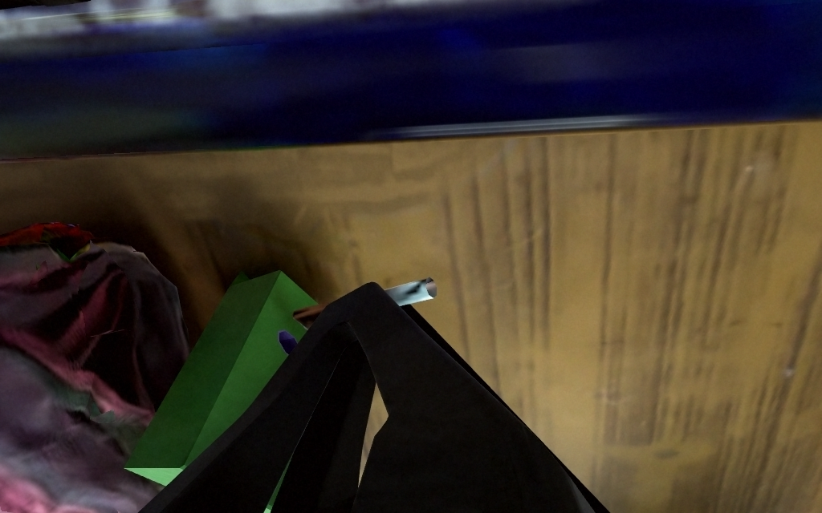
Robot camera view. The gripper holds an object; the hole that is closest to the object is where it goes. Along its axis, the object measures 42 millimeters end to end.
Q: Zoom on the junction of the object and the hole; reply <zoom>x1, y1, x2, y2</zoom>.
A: <zoom>210, 270, 340, 400</zoom>
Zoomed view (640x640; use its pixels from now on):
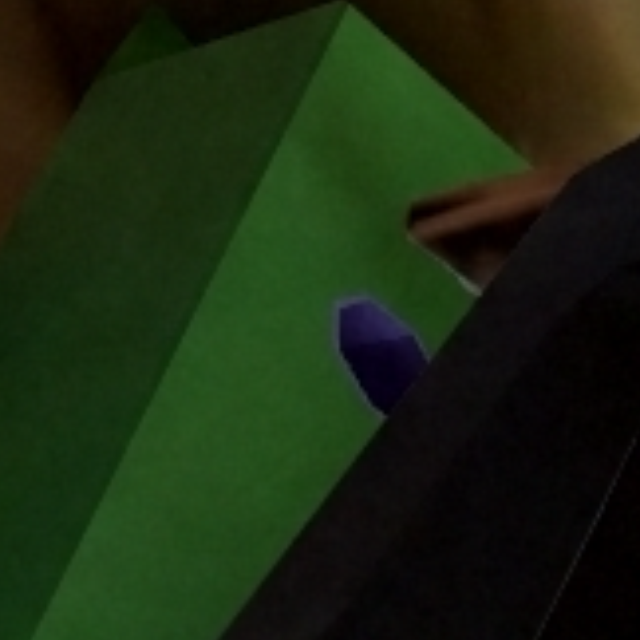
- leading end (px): x=430, y=258
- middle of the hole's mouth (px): x=392, y=368
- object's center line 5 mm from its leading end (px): x=497, y=241
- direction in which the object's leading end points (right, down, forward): [-0.83, 0.25, 0.50]
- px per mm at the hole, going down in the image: 19.0
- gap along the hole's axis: 1.7 mm
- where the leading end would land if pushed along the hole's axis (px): x=408, y=263
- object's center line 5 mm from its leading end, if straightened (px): x=496, y=242
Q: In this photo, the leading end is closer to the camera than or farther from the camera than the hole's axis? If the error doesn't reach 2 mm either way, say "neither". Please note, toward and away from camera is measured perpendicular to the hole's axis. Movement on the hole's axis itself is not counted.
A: farther
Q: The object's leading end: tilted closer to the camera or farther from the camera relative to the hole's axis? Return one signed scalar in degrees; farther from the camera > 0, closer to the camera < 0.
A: -1
